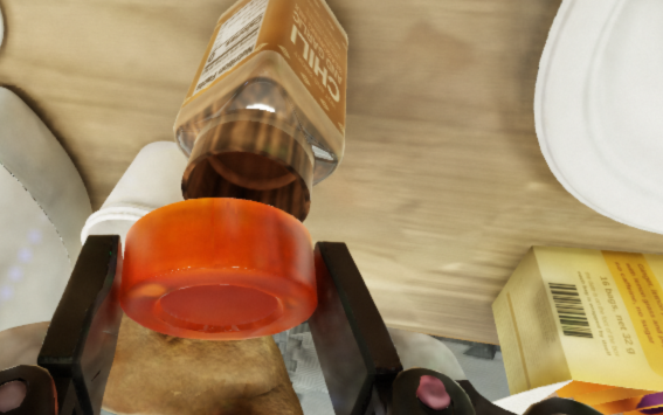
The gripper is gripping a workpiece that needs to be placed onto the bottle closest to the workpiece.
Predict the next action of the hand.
Swing the workpiece's rear end 12.1° to the left and 6.6° nearer to the camera, pivoting on its leading end. Shift the workpiece 3.2 mm to the right and 5.8 mm further from the camera. Then slide it straight on.
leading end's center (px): [219, 251]
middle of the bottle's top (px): [244, 198]
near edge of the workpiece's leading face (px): [233, 196]
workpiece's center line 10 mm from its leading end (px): [219, 289]
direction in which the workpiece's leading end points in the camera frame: [0.00, -0.85, 0.53]
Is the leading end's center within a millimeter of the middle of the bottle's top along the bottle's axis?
no
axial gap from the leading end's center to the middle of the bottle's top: 24.2 mm
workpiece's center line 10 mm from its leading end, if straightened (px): [210, 285]
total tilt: 13.7°
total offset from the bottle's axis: 6.6 mm
